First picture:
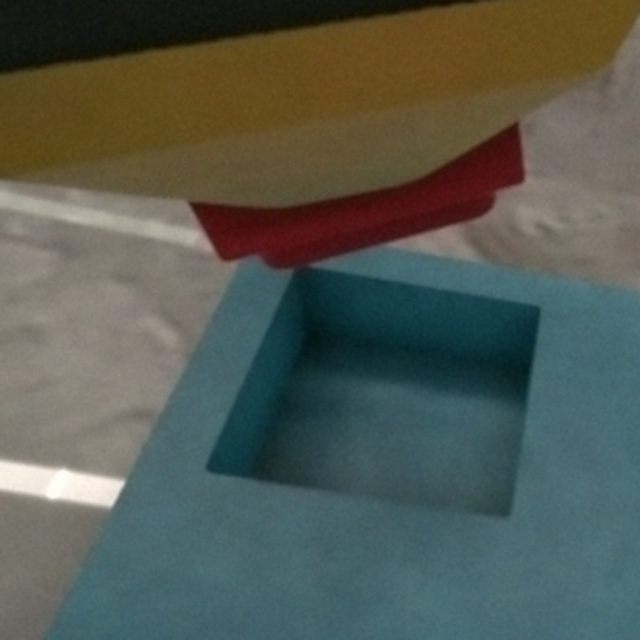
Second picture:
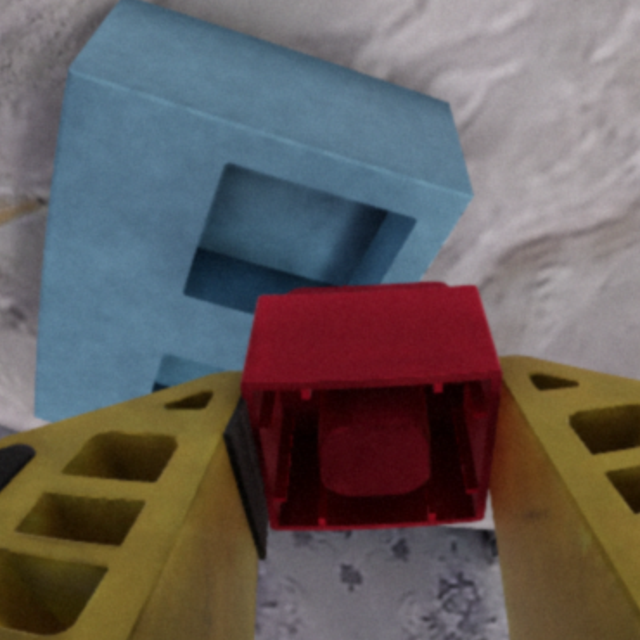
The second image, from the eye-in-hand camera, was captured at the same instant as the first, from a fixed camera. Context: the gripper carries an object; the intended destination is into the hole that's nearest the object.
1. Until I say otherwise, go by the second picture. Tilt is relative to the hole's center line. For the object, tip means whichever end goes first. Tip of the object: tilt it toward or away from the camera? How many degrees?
Toward, 12°
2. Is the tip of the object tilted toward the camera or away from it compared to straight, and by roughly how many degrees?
Away from the camera, 12°
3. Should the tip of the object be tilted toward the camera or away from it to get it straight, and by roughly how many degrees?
Toward the camera, 12°
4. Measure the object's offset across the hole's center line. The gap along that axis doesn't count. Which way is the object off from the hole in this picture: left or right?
right
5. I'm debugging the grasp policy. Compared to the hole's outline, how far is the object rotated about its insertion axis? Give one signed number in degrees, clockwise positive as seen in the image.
-24°
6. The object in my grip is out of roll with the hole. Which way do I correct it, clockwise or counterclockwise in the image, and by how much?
Clockwise, by 24°.
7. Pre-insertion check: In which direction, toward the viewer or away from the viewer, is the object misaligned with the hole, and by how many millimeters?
Toward the viewer, 1.4 mm
